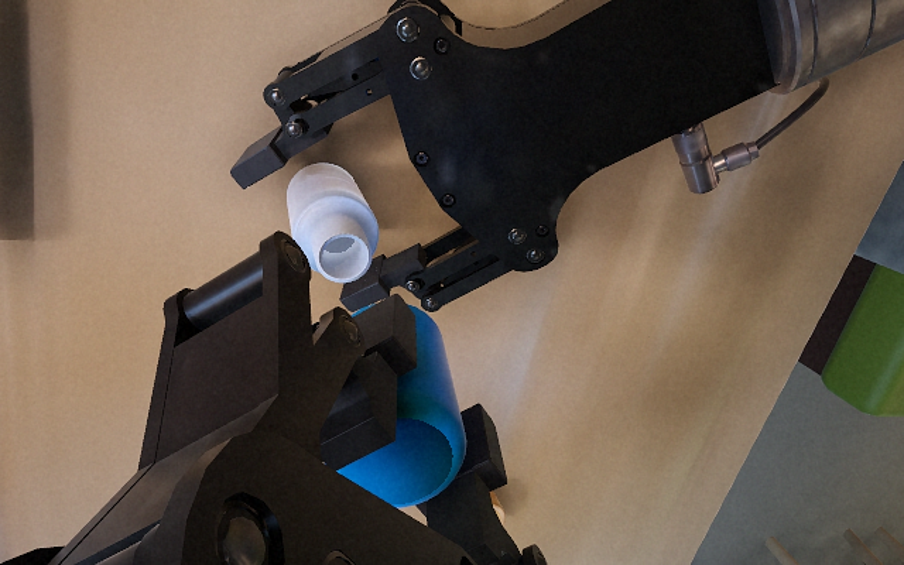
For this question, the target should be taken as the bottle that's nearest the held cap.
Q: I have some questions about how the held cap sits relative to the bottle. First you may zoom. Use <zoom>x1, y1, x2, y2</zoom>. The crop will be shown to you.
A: <zoom>190, 175, 580, 565</zoom>
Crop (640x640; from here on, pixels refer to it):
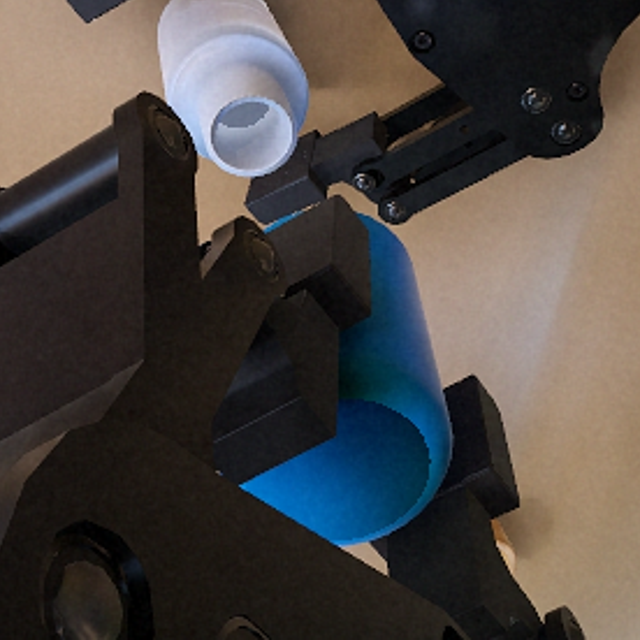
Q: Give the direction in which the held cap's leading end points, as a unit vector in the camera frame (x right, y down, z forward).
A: [-0.14, -0.42, 0.90]
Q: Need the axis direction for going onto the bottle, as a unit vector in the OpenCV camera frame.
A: [-0.30, -0.42, 0.86]
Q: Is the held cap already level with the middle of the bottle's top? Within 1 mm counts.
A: no
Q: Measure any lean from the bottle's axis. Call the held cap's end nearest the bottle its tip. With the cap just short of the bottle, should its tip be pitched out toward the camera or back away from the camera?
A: Out toward the camera
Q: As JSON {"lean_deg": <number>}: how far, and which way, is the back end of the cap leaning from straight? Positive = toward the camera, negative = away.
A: {"lean_deg": 3}
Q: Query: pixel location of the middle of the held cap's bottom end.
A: [326, 287]
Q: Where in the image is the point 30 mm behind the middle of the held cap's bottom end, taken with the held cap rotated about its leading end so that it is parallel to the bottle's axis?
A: [378, 422]
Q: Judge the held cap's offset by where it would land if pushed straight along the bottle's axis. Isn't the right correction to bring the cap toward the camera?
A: Yes
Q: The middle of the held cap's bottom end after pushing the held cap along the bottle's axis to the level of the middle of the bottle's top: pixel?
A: [285, 183]
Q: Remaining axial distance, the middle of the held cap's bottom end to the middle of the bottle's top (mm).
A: 36 mm
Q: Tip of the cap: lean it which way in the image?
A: Left
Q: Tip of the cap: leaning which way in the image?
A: Right
